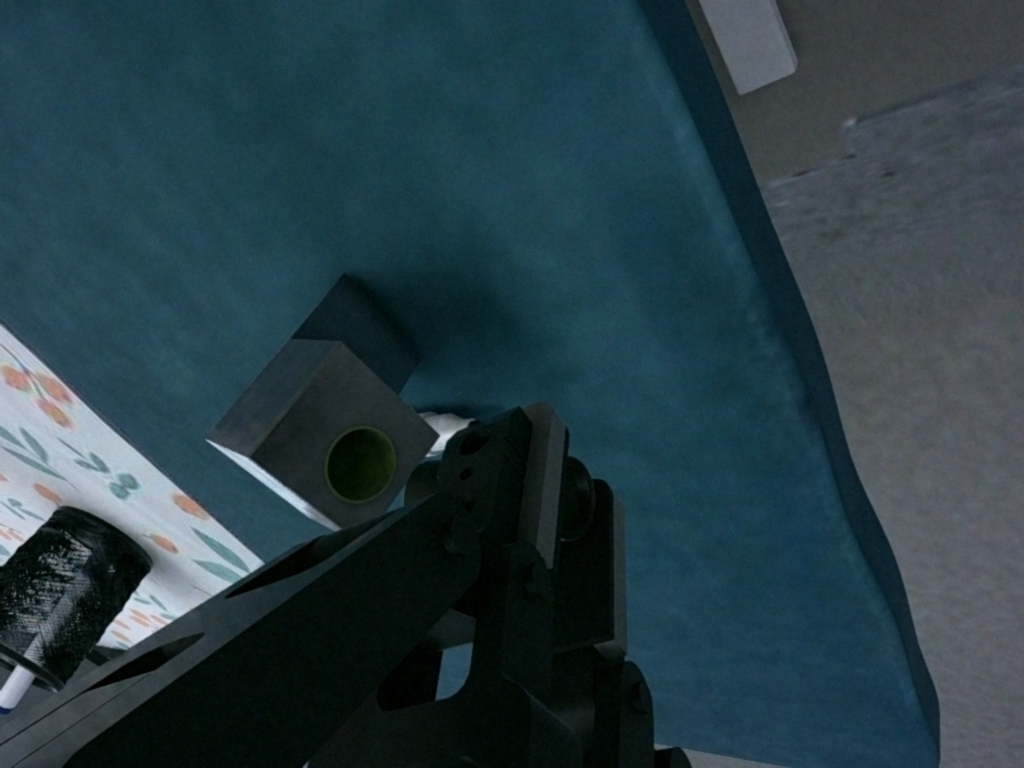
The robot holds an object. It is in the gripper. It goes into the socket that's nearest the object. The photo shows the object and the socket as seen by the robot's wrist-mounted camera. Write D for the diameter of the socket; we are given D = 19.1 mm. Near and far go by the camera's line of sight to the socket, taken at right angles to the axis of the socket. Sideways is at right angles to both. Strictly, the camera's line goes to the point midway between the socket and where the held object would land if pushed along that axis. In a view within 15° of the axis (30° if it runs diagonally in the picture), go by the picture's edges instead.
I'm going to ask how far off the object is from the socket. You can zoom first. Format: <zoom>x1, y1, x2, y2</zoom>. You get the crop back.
<zoom>260, 340, 620, 700</zoom>
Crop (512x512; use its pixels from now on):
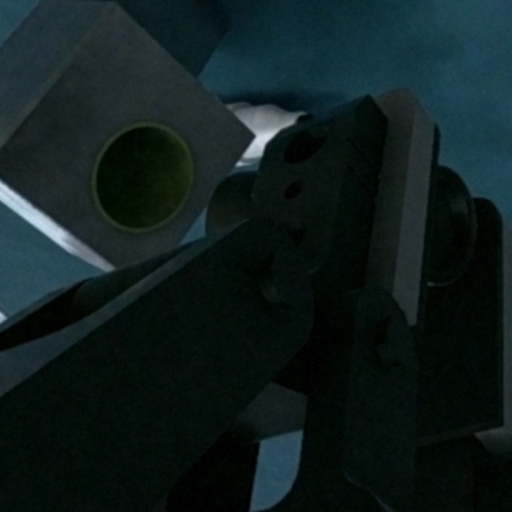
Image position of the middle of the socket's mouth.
[144, 177]
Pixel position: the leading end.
[245, 225]
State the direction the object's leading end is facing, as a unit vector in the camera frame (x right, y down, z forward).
[-0.75, 0.11, 0.66]
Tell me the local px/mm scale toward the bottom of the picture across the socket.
5.4
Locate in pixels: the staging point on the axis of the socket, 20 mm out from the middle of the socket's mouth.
[197, 195]
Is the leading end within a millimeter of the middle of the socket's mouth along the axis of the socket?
no
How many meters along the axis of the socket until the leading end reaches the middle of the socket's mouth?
0.036 m
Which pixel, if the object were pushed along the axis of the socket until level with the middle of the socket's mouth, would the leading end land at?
[142, 188]
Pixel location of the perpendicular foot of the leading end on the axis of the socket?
[247, 212]
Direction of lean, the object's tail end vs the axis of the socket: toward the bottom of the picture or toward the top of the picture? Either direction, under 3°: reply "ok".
up
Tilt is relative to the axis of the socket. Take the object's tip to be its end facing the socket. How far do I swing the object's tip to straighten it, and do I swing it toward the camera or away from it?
6°, away from the camera
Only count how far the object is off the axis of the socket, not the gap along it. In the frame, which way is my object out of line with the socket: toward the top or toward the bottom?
bottom
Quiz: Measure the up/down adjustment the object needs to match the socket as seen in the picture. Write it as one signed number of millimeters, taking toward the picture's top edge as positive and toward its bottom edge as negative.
+2 mm
